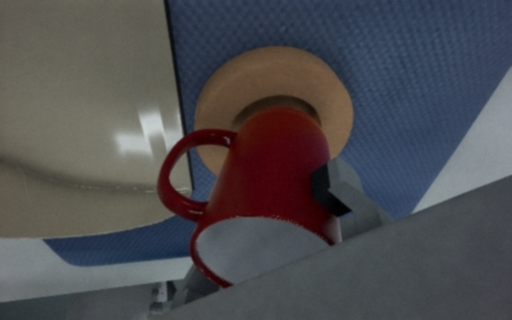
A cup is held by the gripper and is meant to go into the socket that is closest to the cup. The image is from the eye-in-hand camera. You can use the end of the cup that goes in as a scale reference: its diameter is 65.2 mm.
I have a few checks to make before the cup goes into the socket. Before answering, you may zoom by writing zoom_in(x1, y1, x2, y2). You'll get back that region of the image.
zoom_in(160, 40, 410, 290)
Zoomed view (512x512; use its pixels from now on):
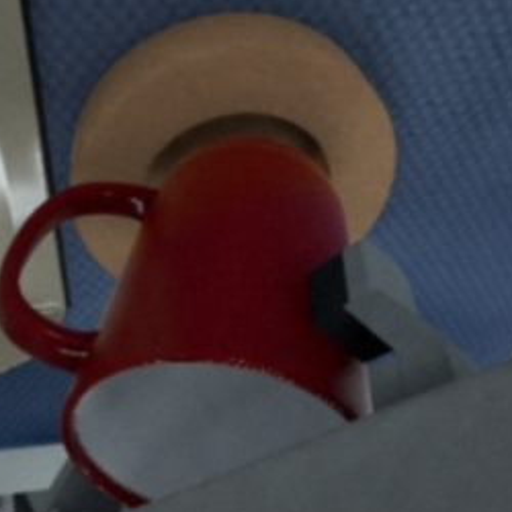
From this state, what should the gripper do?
Swing the cup's back end 14.0° to the right and 8.7° away from the viewer, pivoting on its leading end. Shift the cup 2.8 mm to the left. Then slide it straight in.
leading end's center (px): (248, 213)
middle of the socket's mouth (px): (235, 199)
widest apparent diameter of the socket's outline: 194 px
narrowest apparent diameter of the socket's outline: 150 px
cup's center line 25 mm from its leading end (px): (241, 258)
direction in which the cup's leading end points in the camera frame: [0.15, -0.62, 0.77]
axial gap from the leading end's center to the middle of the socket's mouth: 8.6 mm
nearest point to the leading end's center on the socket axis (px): (240, 214)
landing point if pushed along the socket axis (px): (243, 197)
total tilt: 16.5°
